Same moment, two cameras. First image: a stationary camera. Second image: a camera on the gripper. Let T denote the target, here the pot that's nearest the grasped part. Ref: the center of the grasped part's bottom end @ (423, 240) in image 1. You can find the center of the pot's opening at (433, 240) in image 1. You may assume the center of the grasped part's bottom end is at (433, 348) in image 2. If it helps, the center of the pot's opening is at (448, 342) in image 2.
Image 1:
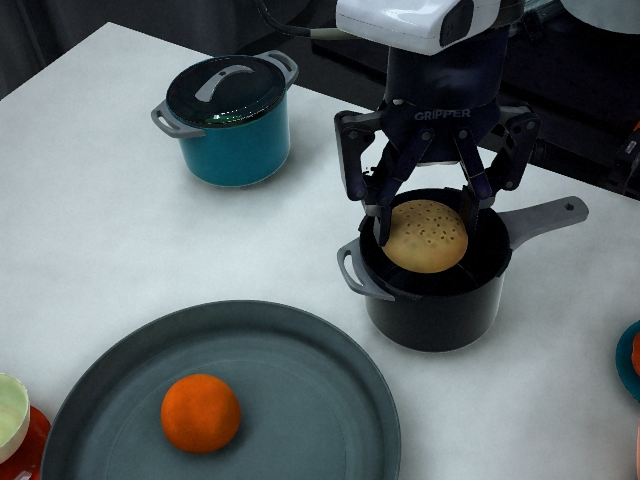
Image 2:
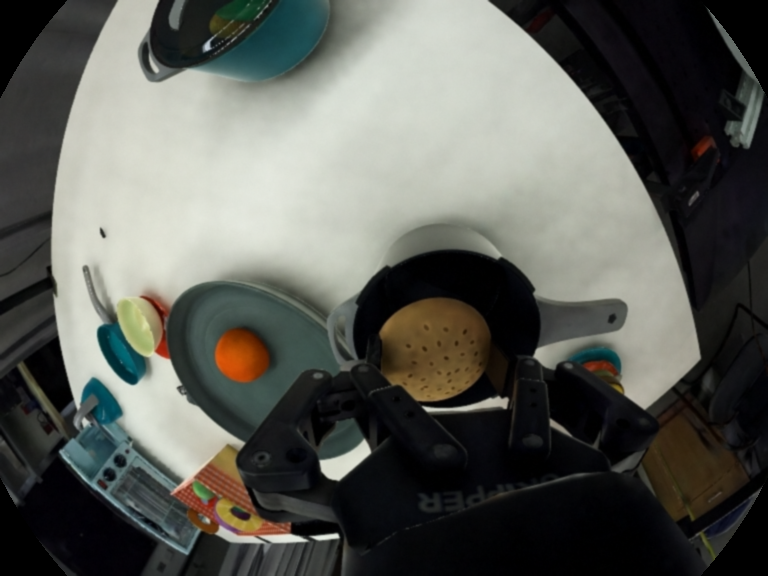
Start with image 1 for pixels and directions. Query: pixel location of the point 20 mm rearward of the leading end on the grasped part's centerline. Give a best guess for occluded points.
(426, 221)
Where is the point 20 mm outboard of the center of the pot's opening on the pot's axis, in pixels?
(434, 221)
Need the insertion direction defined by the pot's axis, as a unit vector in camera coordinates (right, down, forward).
[0.07, 0.67, 0.73]
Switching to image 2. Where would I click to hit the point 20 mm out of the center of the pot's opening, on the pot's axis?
(450, 364)
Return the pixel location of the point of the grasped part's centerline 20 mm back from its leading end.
(437, 371)
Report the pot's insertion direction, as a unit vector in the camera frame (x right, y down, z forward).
[0.13, -0.41, 0.90]
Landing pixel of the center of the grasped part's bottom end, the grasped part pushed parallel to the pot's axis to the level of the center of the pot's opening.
(432, 344)
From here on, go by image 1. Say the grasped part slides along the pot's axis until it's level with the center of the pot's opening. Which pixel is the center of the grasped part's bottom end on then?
(423, 243)
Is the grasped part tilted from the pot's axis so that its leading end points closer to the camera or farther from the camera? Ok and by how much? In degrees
closer, 1°
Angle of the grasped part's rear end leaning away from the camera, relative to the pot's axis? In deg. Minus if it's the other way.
1
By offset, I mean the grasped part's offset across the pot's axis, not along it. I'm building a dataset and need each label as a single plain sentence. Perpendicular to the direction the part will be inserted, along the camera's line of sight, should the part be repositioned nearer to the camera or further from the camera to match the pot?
It should be repositioned further from the camera.
